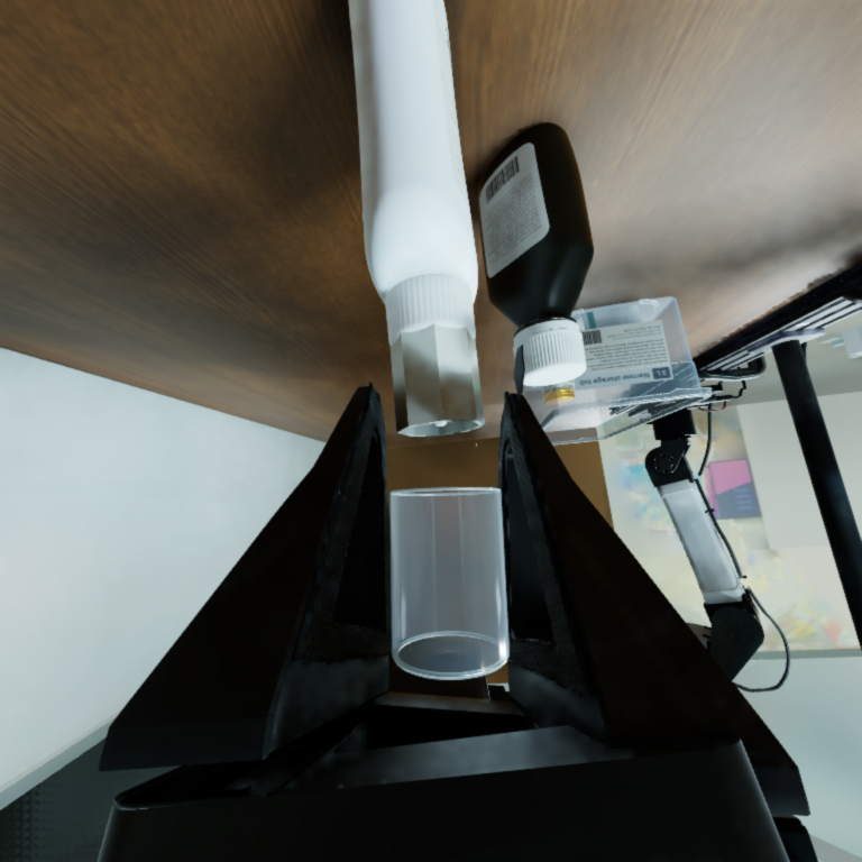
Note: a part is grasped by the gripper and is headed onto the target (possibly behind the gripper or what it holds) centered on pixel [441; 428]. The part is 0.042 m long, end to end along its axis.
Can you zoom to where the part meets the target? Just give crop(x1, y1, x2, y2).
crop(300, 390, 670, 760)
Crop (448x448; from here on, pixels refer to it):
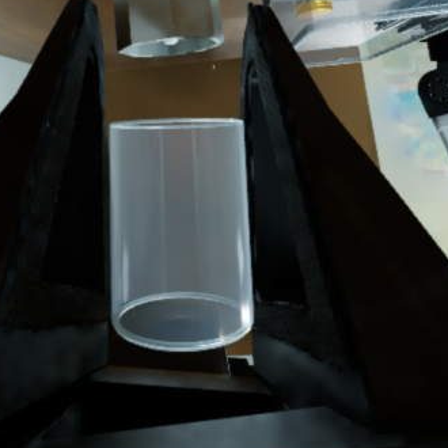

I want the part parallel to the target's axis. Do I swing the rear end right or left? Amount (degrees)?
3.7° right

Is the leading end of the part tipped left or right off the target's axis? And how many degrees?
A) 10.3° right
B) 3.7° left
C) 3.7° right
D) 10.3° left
C

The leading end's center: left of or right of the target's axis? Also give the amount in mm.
0.6 mm left

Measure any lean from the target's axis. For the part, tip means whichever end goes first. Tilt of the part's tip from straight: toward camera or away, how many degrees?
Away, 3.3°

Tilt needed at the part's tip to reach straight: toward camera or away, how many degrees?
Toward, 3.3°
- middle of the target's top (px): (171, 47)
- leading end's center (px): (175, 122)
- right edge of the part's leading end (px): (242, 120)
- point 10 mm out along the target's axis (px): (175, 89)
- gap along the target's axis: 17.7 mm
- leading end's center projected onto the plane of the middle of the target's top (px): (168, 47)
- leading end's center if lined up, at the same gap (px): (178, 122)
